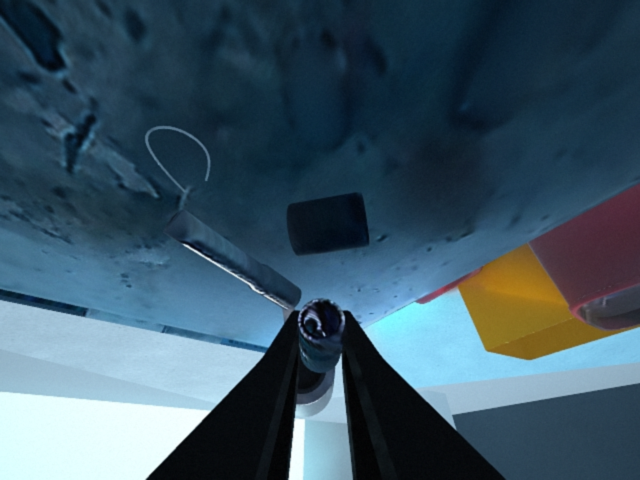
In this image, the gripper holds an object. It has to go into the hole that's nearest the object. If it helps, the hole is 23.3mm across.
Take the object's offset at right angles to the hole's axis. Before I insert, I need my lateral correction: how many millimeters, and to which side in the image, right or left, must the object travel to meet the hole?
9.8 mm, left

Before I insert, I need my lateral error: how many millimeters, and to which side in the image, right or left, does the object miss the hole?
9.8 mm, right

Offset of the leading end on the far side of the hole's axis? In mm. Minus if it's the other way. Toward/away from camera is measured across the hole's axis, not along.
-8.6

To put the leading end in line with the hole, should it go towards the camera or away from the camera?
away

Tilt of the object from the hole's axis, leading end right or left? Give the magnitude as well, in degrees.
left, 1 degree
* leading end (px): (320, 351)
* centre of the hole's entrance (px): (302, 367)
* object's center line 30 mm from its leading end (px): (321, 321)
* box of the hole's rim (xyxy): [283, 347, 322, 389]
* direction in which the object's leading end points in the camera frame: [-0.01, 0.68, 0.74]
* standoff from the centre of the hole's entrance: 47.6 mm
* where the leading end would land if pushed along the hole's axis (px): (321, 380)
